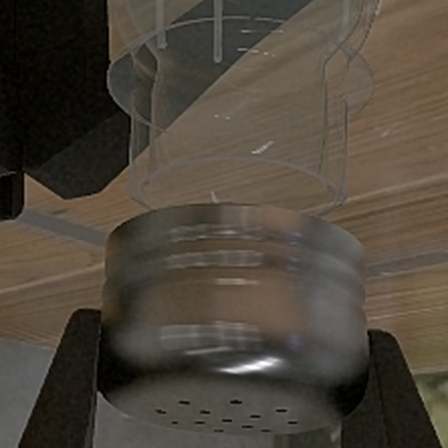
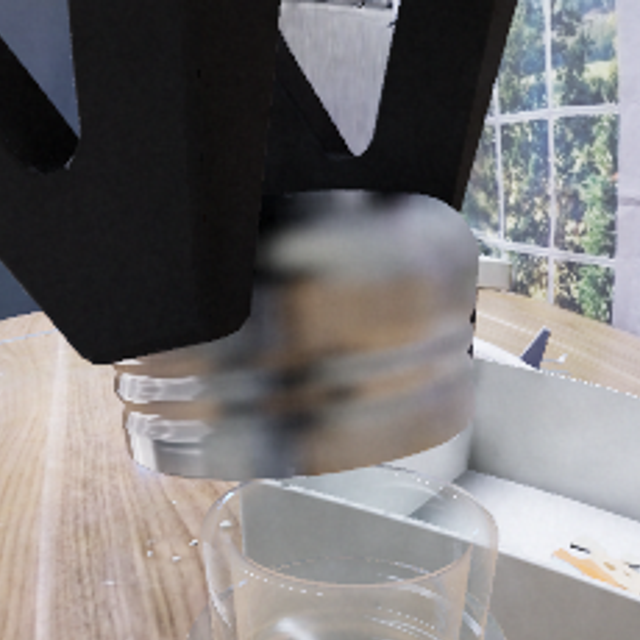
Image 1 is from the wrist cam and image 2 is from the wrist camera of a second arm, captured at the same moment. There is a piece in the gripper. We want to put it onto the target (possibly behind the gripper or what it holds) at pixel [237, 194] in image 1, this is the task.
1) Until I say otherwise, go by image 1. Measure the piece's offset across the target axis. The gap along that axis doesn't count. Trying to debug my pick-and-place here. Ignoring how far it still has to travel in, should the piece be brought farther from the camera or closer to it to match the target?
Farther

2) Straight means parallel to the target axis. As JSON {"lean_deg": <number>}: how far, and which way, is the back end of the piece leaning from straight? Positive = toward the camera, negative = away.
{"lean_deg": 5}
